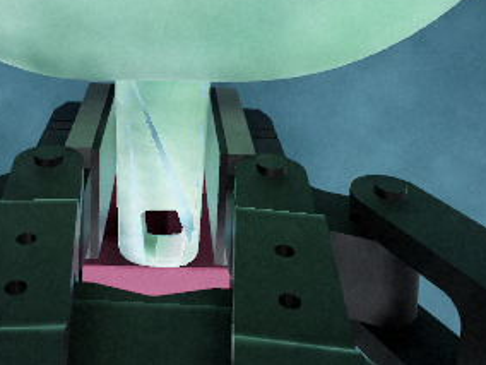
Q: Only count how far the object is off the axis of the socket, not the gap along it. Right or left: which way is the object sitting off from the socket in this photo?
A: right
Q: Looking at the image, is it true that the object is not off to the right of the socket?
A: No
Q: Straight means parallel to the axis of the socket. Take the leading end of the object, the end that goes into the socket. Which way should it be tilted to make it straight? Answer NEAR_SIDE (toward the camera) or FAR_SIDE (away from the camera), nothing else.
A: NEAR_SIDE
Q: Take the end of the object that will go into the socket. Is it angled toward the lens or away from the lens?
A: Away from the lens
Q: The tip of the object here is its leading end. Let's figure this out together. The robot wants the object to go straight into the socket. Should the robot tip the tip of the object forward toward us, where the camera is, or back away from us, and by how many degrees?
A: Forward toward us, 8 degrees.
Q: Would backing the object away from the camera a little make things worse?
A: No
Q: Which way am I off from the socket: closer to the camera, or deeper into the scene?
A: Closer to the camera.
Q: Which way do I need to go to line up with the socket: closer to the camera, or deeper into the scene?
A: Deeper into the scene.
